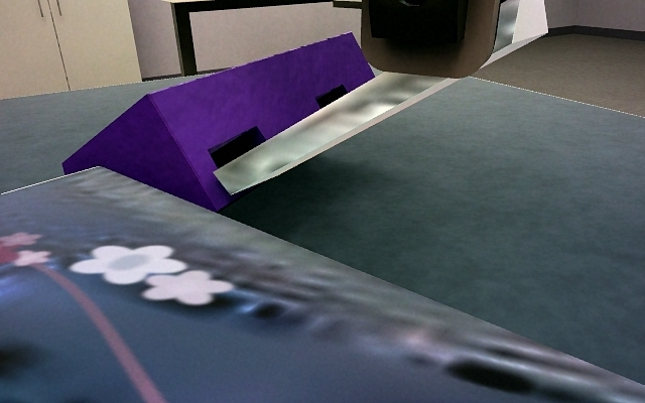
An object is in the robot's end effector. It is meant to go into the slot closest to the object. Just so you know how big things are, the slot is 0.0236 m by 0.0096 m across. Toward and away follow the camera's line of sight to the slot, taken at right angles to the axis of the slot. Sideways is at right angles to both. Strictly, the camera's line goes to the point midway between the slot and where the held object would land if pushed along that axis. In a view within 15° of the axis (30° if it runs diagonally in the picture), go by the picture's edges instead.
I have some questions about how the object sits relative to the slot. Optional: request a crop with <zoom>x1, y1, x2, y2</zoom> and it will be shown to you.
<zoom>120, 0, 520, 400</zoom>
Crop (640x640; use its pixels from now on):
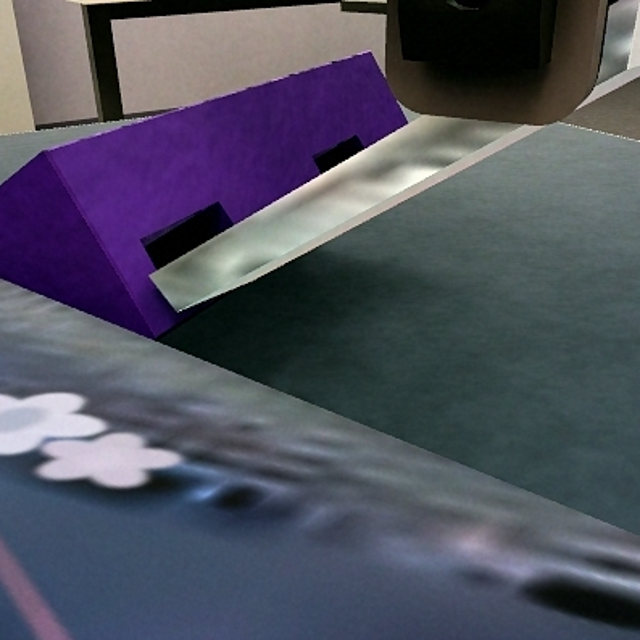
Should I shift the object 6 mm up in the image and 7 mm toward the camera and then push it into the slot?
Not yet. That move goes the wrong way. Roll the object 7° counterclockwise, as seen from its tail end. Shift the object 6 mm up in the image and 7 mm away from the camera. Then slide it straight in.
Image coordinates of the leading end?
(196, 281)
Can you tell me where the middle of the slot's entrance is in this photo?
(196, 243)
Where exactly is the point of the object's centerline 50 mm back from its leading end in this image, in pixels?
(446, 142)
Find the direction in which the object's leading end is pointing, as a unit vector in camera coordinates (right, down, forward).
[-0.74, 0.34, 0.58]
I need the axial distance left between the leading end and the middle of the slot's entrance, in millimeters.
2 mm
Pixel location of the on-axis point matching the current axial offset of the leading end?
(203, 239)
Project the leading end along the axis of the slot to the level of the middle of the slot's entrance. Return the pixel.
(190, 285)
